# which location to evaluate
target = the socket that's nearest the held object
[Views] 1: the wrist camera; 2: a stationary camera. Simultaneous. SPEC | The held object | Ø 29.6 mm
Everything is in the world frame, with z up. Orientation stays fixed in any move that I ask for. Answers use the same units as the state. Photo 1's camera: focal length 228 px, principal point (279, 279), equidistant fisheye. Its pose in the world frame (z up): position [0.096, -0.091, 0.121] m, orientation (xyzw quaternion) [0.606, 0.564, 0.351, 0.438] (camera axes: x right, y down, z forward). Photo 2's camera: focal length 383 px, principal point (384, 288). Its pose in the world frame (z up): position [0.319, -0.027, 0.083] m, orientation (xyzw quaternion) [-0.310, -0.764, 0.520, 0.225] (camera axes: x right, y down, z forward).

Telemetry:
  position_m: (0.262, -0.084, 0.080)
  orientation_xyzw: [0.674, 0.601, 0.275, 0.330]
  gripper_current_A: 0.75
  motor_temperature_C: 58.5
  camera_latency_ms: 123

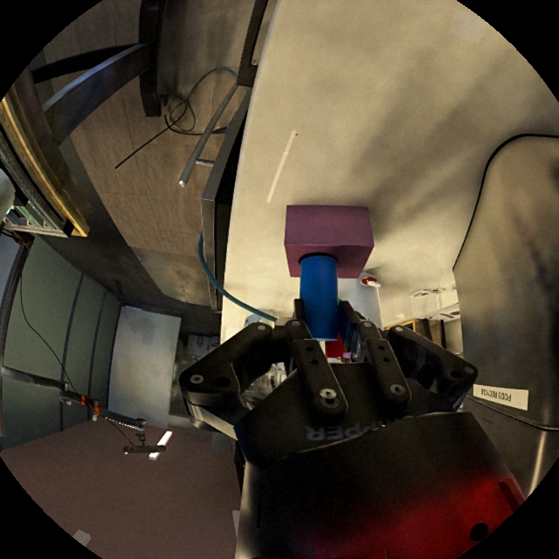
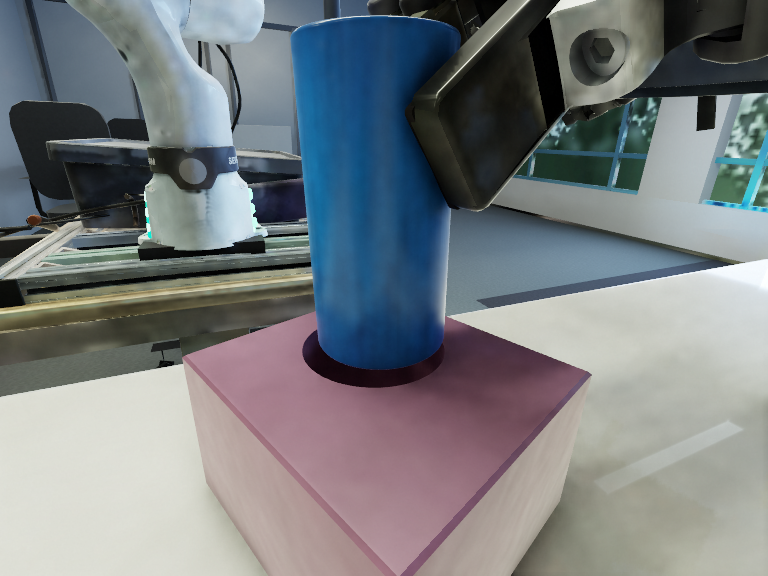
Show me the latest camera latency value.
123 ms
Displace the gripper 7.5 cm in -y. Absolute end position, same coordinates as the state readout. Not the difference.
(0.262, -0.159, 0.080)
